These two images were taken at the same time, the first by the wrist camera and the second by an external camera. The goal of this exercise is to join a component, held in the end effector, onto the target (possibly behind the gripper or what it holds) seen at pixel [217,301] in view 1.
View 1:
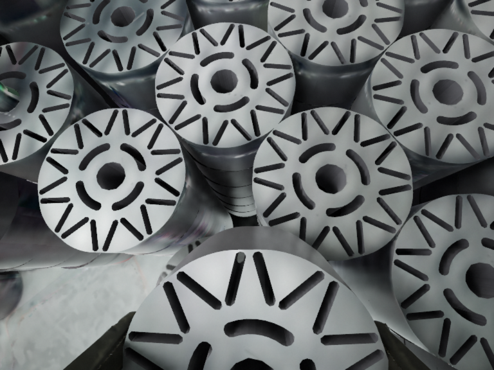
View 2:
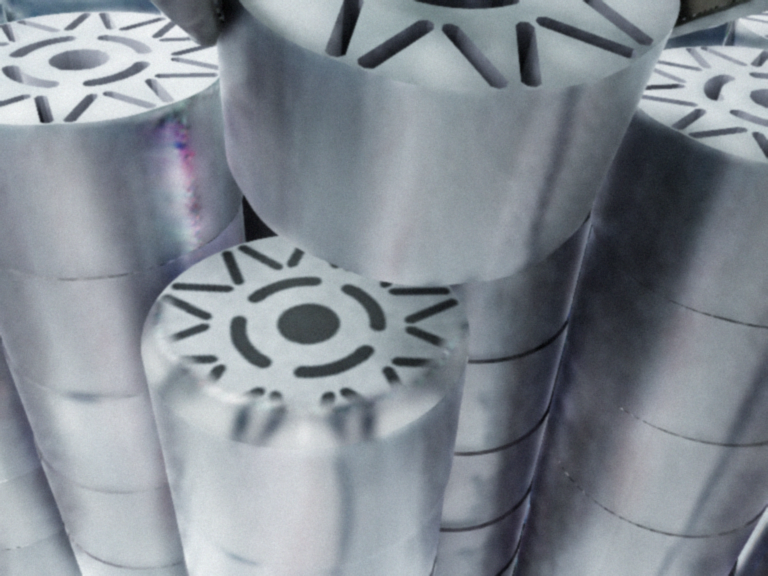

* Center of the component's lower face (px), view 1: [254, 314]
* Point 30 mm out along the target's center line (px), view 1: [206, 312]
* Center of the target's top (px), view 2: [308, 323]
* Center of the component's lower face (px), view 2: [414, 141]
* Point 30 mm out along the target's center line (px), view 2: [305, 212]
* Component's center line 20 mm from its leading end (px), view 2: [428, 56]
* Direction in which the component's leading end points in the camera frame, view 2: [-0.10, 0.61, 0.78]
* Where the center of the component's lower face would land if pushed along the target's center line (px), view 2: [402, 307]
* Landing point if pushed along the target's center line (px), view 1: [257, 298]

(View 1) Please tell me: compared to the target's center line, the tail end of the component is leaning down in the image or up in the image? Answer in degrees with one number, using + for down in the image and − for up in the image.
14

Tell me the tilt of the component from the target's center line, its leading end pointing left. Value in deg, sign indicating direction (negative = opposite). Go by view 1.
1

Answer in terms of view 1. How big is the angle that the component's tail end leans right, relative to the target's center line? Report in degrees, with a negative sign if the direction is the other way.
1

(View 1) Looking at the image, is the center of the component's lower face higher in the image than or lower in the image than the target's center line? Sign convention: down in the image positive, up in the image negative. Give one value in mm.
-1.9

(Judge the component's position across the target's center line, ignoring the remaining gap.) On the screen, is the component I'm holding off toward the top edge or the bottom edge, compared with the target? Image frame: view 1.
top

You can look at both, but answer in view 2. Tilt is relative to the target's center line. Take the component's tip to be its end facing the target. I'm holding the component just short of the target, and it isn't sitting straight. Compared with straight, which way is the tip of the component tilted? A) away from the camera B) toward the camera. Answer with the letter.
A

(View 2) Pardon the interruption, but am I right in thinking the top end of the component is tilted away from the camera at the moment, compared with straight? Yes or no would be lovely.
No

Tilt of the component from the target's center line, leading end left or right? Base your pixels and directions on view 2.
Left

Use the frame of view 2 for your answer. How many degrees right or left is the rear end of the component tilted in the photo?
3° right.
